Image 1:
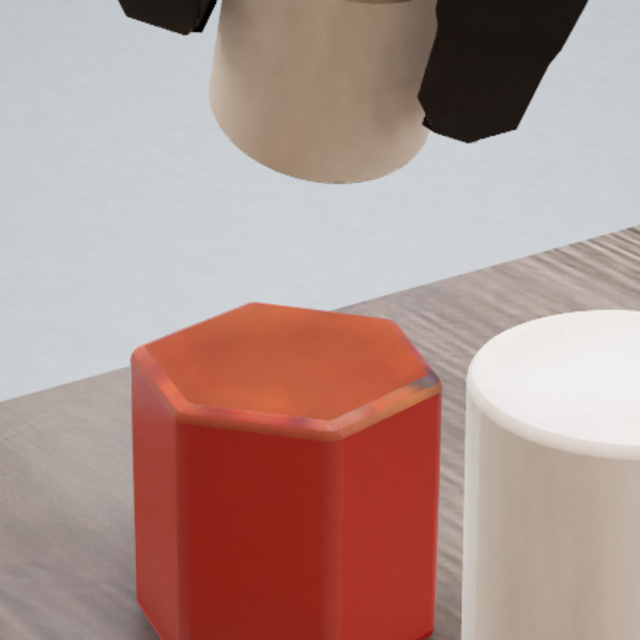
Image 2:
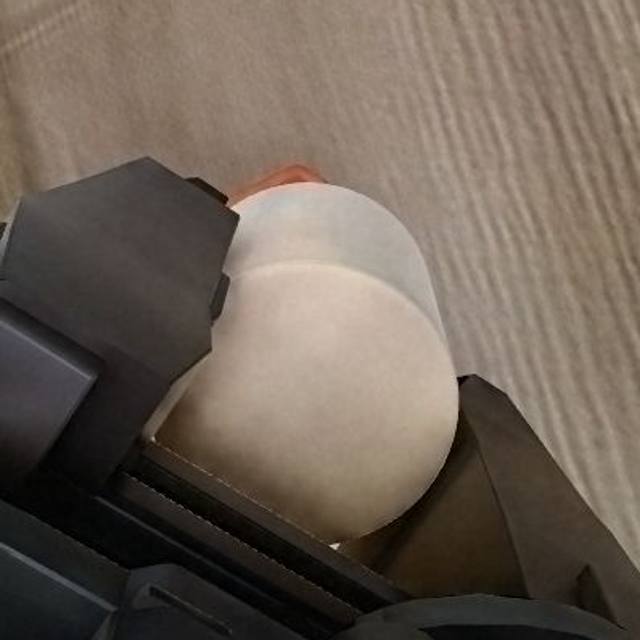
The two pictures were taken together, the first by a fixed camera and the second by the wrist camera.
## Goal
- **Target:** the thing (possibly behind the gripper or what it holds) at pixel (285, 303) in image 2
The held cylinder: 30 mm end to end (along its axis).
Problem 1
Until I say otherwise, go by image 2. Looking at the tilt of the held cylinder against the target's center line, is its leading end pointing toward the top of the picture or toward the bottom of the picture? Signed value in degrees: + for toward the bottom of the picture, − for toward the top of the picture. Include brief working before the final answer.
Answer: Leading end at (307, 301)
20 mm back along its center line: (308, 369)
If it were straight, that would be at (304, 285)
The difference has a component of 82.9 px toward the bottom of the picture
At about 10.03 px/mm, that's 82.9 / 10.03 = 8.3 mm
Its upper end leans asin(8.3 / 20) = 25° that way, so its leading end points toward the top of the picture
Answer: -25
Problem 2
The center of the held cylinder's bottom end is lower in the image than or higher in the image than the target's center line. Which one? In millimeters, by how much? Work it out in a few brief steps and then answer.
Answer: Leading end at (307, 301), target at (285, 303)
Gap along the axis ≈ 36.3 mm
Pushed straight on, it lands at (311, 321)
Its miss has a component of 17.9 px toward the bottom of the picture
Scale that way ≈ 6.87 px/mm
Offset = 17.9 / 6.87 = 2.6 mm
Answer: Lower, 2.6 mm
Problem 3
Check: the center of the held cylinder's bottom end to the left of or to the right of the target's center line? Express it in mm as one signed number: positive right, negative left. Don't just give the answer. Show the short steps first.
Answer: Leading end at (307, 301), target at (285, 303)
Gap along the axis ≈ 36.3 mm
Pushed straight on, it lands at (311, 321)
Its miss has a component of 25.8 px right
Scale that way ≈ 6.84 px/mm
Offset = 25.8 / 6.84 = 3.8 mm
Answer: 3.8
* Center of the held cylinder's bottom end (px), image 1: (319, 106)
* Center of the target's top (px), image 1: (284, 359)
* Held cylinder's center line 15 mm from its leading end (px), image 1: (338, 18)
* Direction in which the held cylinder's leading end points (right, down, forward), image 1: [-0.19, 0.67, 0.72]
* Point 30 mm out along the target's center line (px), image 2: (277, 284)
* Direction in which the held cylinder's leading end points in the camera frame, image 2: [-0.05, -0.24, 0.97]
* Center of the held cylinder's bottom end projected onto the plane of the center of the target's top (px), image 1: (317, 363)
